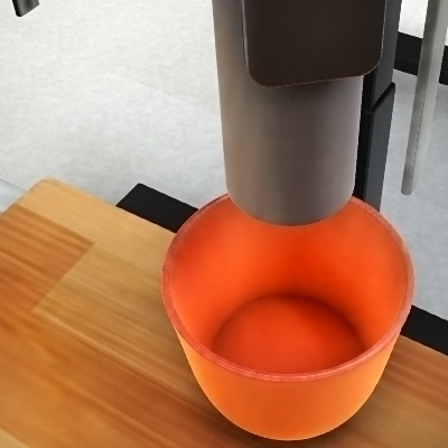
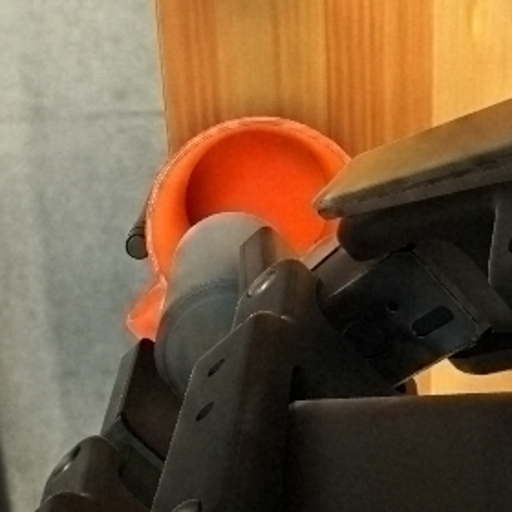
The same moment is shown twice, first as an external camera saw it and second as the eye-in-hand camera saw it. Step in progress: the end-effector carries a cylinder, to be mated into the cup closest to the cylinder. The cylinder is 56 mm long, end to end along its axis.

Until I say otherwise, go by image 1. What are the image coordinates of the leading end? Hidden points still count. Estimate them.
(289, 180)
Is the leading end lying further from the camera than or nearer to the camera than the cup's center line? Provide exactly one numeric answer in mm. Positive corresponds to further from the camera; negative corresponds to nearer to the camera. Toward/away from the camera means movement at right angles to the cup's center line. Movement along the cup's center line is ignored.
8.1
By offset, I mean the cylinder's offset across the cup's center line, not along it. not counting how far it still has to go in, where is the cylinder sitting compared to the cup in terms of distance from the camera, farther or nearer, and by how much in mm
farther, 8.1 mm
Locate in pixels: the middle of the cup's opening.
(286, 268)
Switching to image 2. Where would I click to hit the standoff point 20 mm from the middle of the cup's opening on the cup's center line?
(264, 254)
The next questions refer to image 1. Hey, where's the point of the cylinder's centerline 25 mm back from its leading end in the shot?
(290, 89)
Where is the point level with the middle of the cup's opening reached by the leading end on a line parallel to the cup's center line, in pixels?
(289, 241)
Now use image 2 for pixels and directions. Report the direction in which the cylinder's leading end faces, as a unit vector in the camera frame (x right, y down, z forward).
[-0.06, -0.34, 0.94]
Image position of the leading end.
(233, 270)
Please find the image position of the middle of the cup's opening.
(261, 234)
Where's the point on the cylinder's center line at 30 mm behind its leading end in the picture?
(232, 312)
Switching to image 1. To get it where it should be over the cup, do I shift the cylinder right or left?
left
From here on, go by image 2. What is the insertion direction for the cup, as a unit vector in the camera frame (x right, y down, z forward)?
[-0.07, -0.33, 0.94]
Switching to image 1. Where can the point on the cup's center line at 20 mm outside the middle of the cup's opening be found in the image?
(286, 209)
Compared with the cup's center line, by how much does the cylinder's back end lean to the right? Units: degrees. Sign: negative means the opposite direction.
0
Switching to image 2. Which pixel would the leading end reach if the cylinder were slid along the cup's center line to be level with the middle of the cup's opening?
(233, 249)
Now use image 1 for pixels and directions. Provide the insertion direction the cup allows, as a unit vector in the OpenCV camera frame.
[0.03, 0.71, 0.70]
